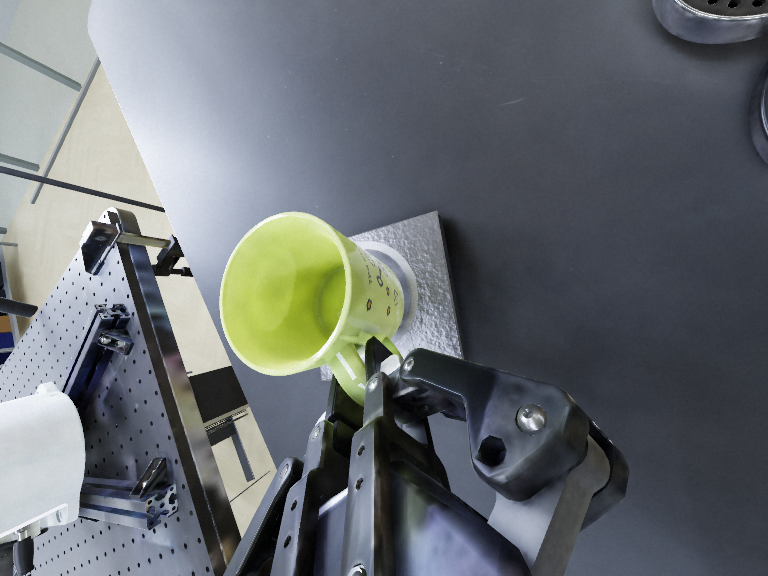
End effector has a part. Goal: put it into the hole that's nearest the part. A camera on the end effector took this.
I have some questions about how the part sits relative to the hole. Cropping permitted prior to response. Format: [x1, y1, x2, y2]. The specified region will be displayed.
[250, 220, 520, 490]
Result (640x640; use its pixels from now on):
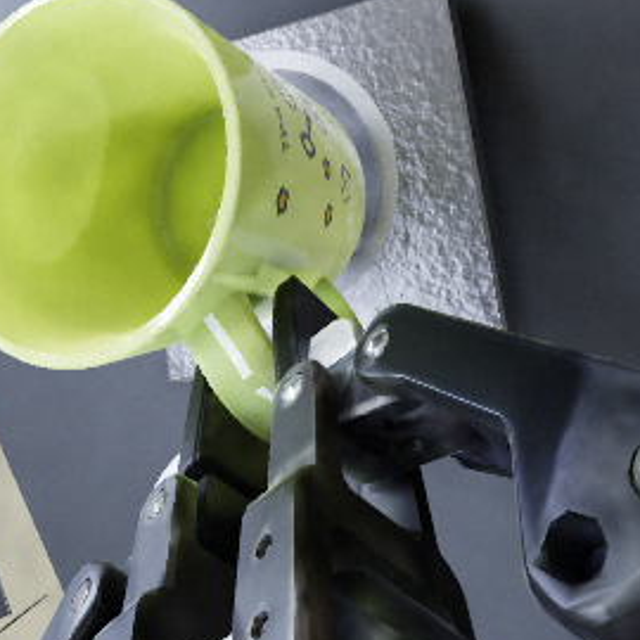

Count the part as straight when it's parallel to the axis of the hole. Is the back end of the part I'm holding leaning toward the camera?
Yes.

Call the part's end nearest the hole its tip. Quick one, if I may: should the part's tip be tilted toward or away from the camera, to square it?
Toward

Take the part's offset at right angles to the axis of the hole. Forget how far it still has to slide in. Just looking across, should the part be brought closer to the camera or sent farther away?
closer

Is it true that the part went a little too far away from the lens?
Yes

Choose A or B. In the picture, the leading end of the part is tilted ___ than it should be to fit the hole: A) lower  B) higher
A

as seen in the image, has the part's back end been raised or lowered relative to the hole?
it's been raised.

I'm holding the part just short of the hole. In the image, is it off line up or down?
down

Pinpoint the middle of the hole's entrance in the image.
[271, 180]

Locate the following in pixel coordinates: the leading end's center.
[257, 200]

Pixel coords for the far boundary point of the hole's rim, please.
[177, 184]

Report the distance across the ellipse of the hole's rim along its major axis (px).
225 px

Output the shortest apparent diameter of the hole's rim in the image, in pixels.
200 px

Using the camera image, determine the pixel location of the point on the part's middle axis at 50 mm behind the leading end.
[181, 186]

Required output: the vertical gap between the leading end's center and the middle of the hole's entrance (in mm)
7.6 mm

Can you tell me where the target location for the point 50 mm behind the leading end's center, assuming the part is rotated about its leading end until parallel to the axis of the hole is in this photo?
[174, 205]

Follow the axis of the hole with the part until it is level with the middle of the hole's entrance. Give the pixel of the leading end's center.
[266, 200]
